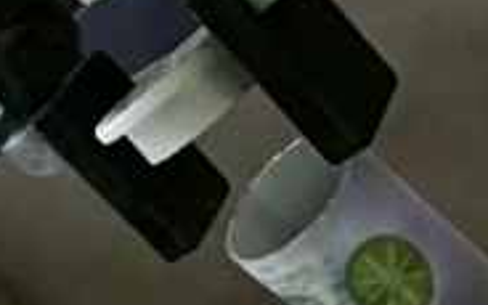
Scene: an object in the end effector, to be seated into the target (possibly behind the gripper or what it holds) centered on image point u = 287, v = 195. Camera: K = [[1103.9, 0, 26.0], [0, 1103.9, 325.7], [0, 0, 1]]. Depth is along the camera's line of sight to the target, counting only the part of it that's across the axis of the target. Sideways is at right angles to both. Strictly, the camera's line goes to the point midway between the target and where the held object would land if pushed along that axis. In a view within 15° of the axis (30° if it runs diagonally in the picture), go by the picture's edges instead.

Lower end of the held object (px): x=212, y=110
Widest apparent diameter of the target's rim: 162 px
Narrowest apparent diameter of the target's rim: 70 px
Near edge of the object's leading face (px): x=223, y=113
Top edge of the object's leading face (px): x=275, y=54
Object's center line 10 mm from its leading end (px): x=174, y=65
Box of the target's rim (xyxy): [230, 131, 349, 259]
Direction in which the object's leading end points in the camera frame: [0.67, 0.73, 0.15]
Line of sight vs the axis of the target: 63°
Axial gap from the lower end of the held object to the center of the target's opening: 21 mm
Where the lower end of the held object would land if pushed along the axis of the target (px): x=298, y=183
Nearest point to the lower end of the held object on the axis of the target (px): x=201, y=122
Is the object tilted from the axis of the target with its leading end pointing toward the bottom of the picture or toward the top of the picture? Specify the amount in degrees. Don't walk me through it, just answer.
9° down
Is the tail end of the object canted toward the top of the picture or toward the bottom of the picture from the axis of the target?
Up
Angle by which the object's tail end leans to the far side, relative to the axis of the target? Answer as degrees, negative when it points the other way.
14
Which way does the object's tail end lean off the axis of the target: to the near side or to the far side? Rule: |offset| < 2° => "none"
Far side
